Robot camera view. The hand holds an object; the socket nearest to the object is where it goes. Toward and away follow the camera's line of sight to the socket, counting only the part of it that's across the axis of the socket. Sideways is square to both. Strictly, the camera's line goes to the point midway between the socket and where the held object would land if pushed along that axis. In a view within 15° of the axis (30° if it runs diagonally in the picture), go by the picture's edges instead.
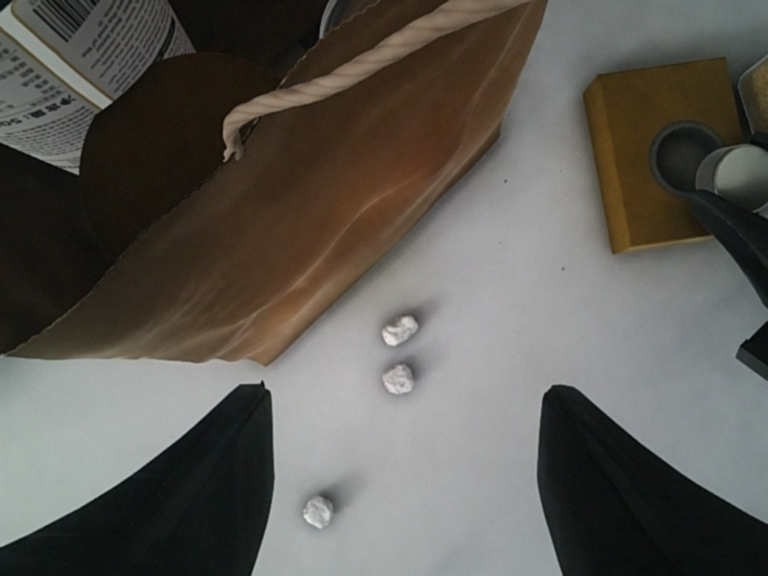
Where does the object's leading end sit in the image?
(727, 182)
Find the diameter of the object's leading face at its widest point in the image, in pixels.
69
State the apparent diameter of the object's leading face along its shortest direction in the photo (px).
63
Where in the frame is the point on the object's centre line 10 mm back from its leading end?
(738, 180)
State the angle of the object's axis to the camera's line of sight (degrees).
35
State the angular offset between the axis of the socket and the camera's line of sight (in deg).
31
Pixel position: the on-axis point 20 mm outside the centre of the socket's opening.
(706, 148)
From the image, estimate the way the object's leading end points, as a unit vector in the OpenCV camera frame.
[-0.11, -0.08, 0.99]
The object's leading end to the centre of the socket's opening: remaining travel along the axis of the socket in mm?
6.9 mm
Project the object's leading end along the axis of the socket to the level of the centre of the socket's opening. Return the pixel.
(720, 185)
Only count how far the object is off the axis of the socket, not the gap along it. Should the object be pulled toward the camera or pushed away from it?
pulled
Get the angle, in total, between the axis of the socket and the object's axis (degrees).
12
